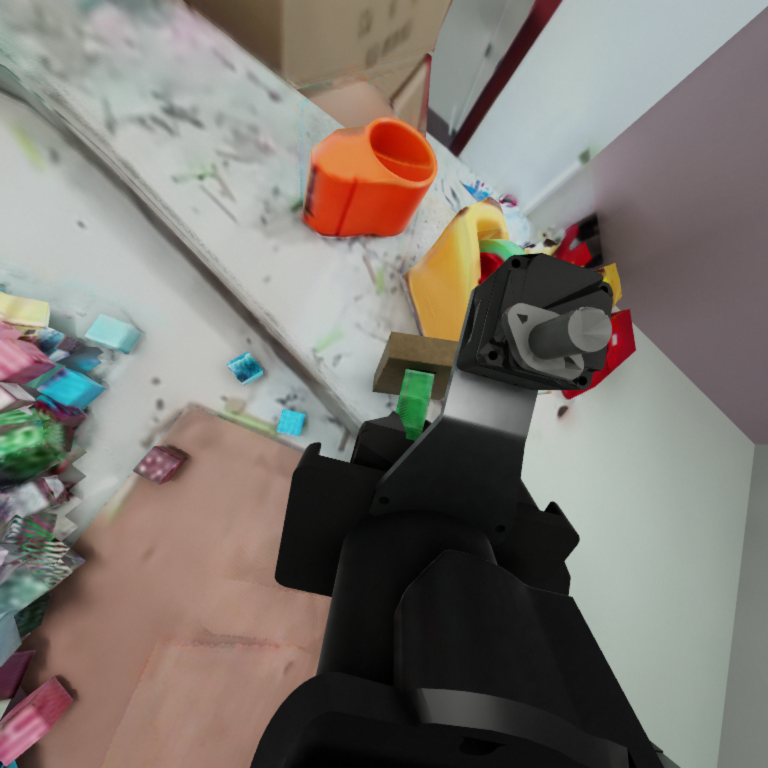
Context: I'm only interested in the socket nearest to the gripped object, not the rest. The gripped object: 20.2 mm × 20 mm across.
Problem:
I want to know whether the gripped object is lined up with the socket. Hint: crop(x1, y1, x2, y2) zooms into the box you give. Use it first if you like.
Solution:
crop(350, 350, 470, 470)
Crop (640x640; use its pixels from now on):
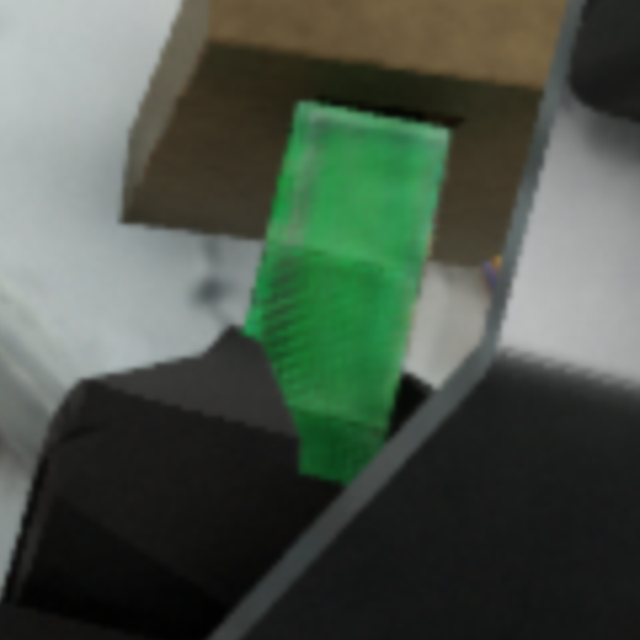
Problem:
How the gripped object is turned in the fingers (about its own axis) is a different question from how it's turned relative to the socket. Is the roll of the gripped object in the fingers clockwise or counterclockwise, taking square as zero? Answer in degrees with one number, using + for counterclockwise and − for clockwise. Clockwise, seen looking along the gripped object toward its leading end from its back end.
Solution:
16
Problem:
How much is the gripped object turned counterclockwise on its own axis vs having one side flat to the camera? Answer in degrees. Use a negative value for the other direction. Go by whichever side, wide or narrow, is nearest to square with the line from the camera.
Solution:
5
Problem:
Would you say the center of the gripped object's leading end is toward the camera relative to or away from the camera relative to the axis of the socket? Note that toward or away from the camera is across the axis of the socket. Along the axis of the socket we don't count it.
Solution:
toward
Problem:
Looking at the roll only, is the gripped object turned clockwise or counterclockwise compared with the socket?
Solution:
counterclockwise
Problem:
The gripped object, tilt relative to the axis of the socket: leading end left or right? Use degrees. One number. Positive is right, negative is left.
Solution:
8
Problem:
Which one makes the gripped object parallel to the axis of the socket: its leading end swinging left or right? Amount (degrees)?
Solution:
left, 8°
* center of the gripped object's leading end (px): [375, 136]
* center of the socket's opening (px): [371, 127]
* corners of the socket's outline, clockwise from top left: [316, 97], [466, 117], [422, 154], [284, 135]
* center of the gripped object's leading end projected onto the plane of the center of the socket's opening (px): [377, 109]
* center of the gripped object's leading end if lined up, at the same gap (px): [370, 153]
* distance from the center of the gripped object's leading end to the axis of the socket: 9.0 mm
